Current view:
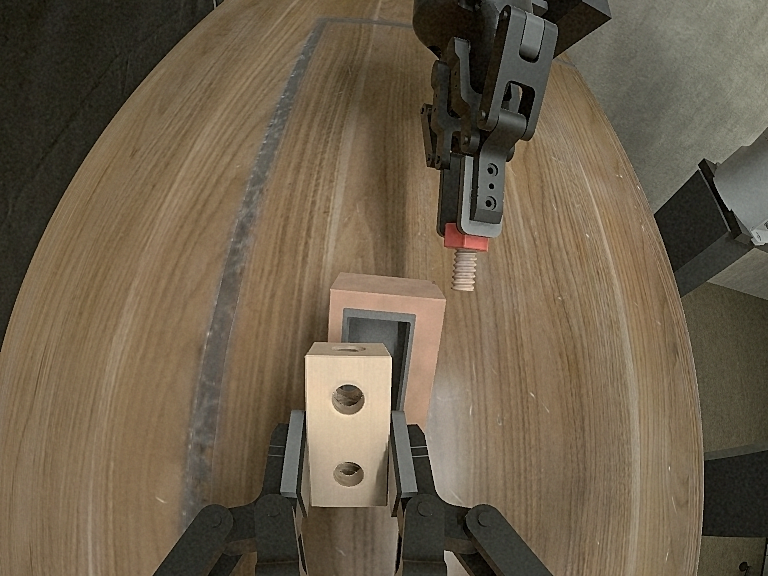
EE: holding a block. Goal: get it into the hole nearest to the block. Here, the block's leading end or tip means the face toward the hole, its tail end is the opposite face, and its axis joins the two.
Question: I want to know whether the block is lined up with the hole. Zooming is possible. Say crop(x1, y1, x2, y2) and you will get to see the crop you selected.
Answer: crop(290, 300, 520, 530)
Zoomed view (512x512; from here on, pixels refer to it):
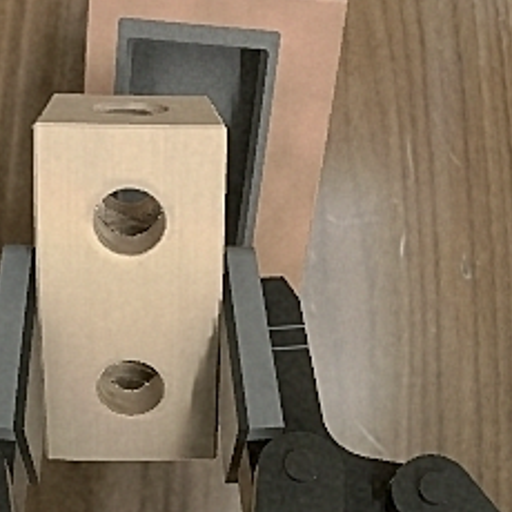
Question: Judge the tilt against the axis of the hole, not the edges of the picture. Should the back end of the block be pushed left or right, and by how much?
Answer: Left, 4°
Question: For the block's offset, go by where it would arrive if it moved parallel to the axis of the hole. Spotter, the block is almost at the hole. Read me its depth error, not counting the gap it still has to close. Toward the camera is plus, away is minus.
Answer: -2.6 mm
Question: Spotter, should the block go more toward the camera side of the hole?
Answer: Yes
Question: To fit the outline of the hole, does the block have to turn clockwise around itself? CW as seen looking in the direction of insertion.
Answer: yes
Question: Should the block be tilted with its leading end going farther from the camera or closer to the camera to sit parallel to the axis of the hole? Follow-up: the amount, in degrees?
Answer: 14° closer
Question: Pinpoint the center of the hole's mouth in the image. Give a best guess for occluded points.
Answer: (186, 171)
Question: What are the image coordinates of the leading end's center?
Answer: (129, 248)
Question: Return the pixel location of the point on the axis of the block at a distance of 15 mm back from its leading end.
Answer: (129, 276)
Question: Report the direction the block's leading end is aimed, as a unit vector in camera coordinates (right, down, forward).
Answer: [-0.10, 0.00, 1.00]
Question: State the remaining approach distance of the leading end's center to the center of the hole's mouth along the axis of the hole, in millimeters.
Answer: 30.2 mm
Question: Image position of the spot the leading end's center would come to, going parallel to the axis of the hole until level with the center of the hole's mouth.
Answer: (141, 175)
